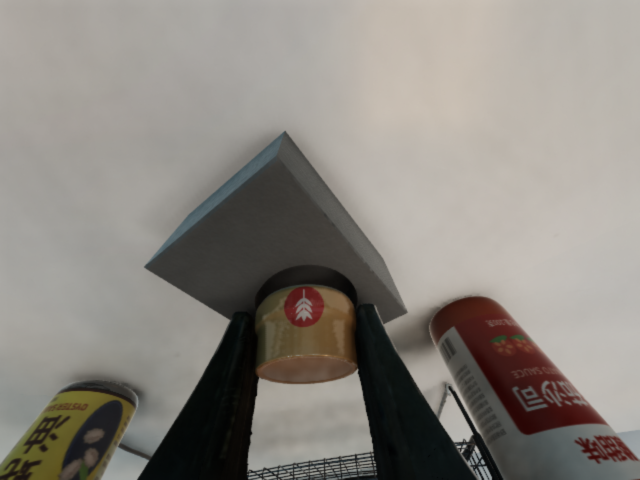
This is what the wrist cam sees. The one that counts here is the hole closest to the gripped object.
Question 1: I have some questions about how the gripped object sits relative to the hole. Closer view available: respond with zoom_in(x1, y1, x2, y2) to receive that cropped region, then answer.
zoom_in(190, 230, 370, 410)
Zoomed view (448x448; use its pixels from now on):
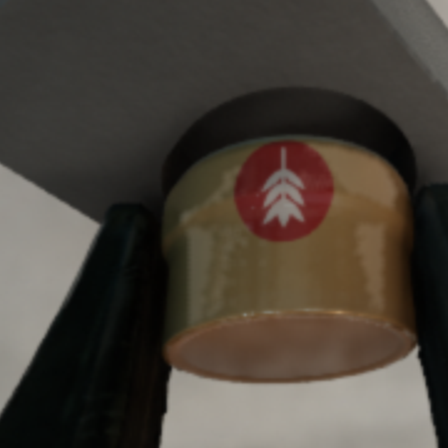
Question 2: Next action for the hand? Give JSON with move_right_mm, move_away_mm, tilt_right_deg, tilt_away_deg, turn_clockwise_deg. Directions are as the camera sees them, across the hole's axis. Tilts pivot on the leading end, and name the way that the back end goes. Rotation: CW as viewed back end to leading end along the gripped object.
{"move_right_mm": 0.3, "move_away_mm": 1.6, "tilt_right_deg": 0, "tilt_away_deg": -12, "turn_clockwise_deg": 0}
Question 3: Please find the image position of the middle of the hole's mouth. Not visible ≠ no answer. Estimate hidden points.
(291, 185)
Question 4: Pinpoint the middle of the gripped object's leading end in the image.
(289, 197)
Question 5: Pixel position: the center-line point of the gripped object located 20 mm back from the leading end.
(291, 342)
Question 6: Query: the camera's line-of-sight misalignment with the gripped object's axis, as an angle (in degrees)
63°
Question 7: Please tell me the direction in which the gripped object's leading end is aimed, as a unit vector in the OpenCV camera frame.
[-0.05, -0.72, 0.69]
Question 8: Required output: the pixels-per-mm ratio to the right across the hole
6.3
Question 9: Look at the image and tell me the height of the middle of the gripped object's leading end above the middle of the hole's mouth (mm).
3.8 mm
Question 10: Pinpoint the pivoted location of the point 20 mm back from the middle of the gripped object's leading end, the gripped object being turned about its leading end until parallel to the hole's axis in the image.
(292, 328)
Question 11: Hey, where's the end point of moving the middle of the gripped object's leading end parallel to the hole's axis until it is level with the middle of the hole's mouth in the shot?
(289, 178)
